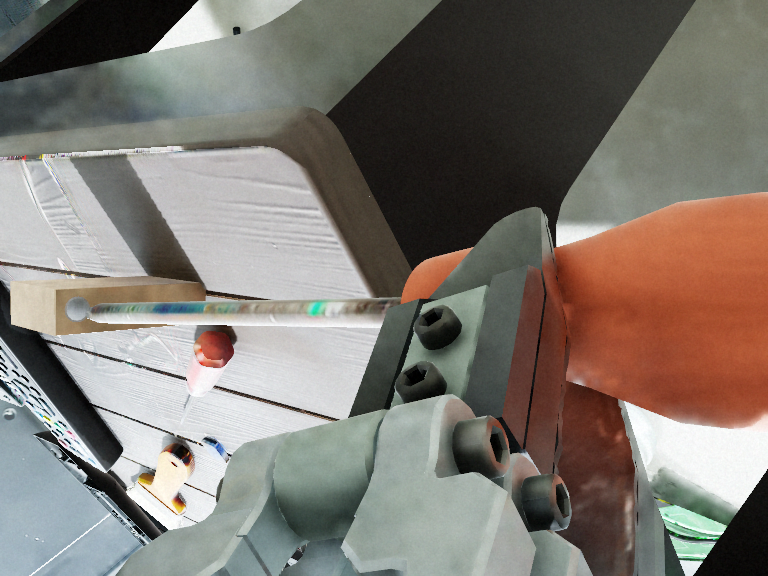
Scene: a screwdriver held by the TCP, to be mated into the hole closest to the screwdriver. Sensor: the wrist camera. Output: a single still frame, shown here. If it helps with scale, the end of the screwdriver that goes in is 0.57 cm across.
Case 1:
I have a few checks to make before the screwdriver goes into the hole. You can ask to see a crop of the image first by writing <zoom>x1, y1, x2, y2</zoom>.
<zoom>50, 260, 150, 360</zoom>
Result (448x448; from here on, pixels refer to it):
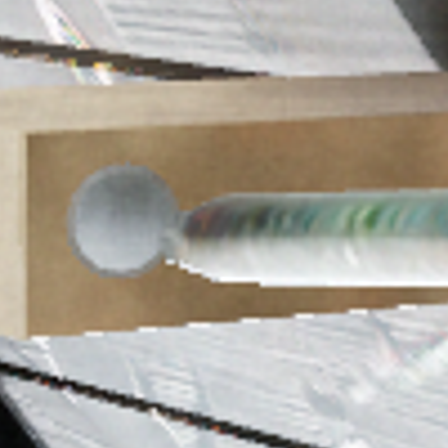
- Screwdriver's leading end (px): (162, 238)
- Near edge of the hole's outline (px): (75, 211)
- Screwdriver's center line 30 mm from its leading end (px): (377, 238)
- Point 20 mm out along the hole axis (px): (266, 252)
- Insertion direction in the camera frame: [-0.71, -0.08, 0.70]
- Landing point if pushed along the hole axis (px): (142, 233)
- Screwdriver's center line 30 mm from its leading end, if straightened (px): (389, 287)
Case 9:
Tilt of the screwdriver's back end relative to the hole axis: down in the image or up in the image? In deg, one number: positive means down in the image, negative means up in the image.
-5
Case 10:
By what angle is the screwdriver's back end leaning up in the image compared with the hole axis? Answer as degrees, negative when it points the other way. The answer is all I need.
5
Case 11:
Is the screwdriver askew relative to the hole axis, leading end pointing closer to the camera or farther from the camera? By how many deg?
Farther, 3°
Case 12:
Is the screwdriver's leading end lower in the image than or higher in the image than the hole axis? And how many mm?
Lower, 0.5 mm
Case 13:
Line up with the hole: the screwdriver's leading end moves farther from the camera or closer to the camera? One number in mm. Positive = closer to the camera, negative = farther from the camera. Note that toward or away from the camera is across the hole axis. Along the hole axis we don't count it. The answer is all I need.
1.5
